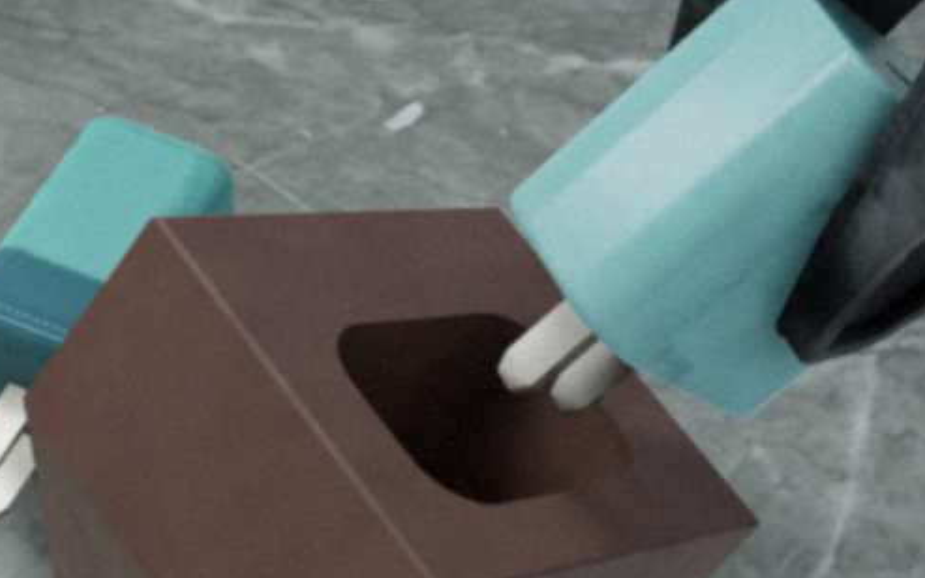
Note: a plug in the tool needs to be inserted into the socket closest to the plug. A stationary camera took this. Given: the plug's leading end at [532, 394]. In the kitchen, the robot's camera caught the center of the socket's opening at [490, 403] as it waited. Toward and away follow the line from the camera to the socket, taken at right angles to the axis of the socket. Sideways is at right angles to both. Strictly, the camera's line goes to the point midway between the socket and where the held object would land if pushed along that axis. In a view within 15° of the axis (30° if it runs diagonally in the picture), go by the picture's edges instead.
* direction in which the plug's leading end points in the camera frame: [-0.71, 0.63, 0.31]
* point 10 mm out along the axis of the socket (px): [537, 347]
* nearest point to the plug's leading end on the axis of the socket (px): [509, 381]
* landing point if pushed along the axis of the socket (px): [512, 417]
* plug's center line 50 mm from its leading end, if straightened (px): [790, 92]

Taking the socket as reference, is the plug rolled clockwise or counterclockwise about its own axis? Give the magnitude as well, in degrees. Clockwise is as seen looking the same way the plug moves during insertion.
clockwise, 11 degrees

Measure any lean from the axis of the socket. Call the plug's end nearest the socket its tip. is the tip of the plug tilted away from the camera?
no

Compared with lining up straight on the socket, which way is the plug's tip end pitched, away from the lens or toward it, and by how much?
Toward the lens, 11°

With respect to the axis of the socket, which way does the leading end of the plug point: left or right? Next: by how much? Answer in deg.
left, 9 degrees
